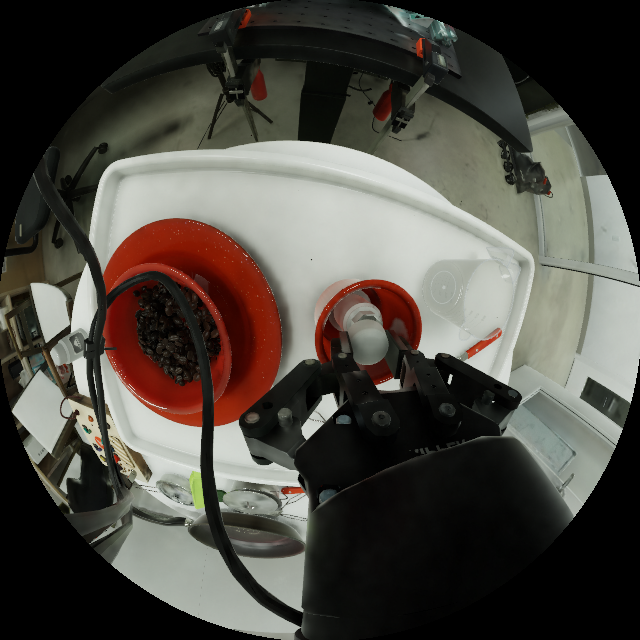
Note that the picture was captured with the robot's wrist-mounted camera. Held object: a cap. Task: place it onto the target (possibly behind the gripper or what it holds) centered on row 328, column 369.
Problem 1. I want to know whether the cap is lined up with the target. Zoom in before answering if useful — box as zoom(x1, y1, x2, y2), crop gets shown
zoom(320, 310, 420, 410)
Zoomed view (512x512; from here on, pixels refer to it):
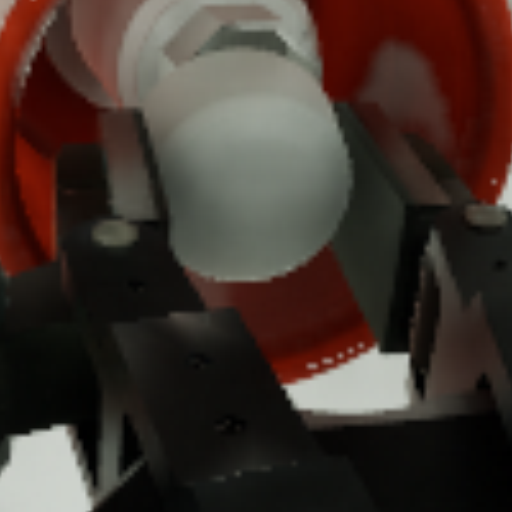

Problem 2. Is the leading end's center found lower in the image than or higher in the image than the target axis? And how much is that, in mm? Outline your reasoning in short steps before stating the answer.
Leading end at (233, 148), target at (252, 96)
Gap along the axis ≈ 14.1 mm
Pushed straight on, it lands at (206, 117)
Its miss has a component of 19.7 px toward the bottom of the picture
Scale that way ≈ 5.89 px/mm
Offset = 19.7 / 5.89 = 3.3 mm
Answer: 3.3 mm lower

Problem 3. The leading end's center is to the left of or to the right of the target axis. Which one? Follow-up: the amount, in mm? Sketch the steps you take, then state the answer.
Leading end at (233, 148), target at (252, 96)
Gap along the axis ≈ 14.1 mm
Pushed straight on, it lands at (206, 117)
Its miss has a component of 44.4 px left
Scale that way ≈ 5.87 px/mm
Offset = 44.4 / 5.87 = 7.6 mm
Answer: 7.6 mm left

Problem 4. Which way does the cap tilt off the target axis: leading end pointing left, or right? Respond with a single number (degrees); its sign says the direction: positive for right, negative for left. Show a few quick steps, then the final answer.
Leading end at (233, 148)
10 mm back along its center line: (245, 179)
If it were straight, that would be at (254, 172)
The difference has a component of 8.2 px left
At about 6.64 px/mm, that's 8.2 / 6.64 = 1.2 mm
Its back end leans asin(1.2 / 10) = 7° that way, so its leading end points right
Answer: 7

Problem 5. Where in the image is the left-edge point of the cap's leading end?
(127, 147)

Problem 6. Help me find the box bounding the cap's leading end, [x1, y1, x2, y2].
[127, 48, 335, 240]

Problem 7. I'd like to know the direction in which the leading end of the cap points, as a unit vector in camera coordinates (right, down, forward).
[0.01, -0.37, 0.93]
